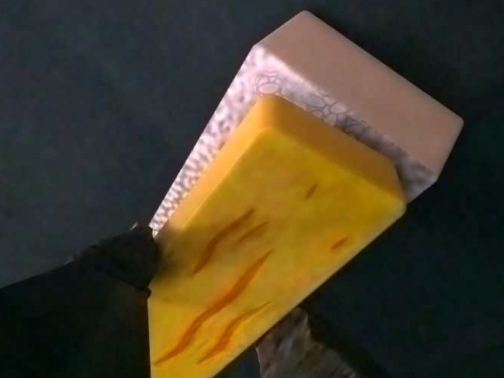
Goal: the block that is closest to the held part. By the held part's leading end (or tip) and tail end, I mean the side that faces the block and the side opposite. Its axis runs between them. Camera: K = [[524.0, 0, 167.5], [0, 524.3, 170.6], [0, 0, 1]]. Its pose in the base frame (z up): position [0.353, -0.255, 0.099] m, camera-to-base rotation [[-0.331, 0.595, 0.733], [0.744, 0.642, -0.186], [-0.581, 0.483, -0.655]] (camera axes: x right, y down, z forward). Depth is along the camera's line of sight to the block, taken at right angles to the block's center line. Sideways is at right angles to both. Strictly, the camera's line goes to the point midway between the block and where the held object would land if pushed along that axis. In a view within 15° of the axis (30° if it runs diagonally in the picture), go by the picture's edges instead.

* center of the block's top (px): (249, 218)
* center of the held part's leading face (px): (211, 264)
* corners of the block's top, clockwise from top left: (256, 34), (443, 178), (245, 340), (136, 241)
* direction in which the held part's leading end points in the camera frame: [0.15, -0.60, 0.79]
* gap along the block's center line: 14.7 mm
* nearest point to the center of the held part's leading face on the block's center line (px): (213, 259)
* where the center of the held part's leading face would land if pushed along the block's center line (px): (247, 223)
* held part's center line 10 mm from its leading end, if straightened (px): (182, 297)

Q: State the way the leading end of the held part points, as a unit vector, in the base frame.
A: [0.18, -0.42, -0.89]

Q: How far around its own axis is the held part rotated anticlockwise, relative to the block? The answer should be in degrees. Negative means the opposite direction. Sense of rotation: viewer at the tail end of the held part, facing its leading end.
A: -4

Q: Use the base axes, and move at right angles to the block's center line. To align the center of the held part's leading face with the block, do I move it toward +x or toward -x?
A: -x

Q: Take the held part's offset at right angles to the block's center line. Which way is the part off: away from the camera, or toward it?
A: away

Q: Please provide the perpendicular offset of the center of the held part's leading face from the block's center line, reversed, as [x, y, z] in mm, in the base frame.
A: [-1.6, -0.2, 0.0]

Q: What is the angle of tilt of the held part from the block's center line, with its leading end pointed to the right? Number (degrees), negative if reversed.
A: -25

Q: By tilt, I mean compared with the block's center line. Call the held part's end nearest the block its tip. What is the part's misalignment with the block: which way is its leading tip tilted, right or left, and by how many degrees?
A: Left, 25 degrees

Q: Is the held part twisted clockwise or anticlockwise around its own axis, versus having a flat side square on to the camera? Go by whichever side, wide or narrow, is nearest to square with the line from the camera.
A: clockwise

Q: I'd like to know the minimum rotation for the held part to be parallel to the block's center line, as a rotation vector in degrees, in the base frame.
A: [25, 10, 0]
